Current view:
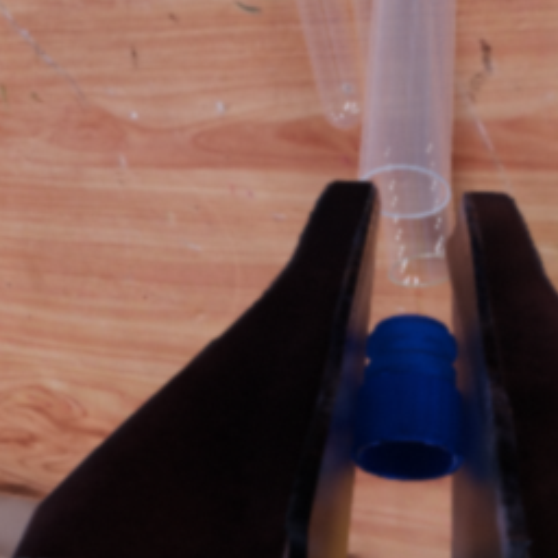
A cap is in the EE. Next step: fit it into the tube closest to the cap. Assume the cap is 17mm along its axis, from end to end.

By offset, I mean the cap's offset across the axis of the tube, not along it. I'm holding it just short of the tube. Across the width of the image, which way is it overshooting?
To the right.
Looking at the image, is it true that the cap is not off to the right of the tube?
No
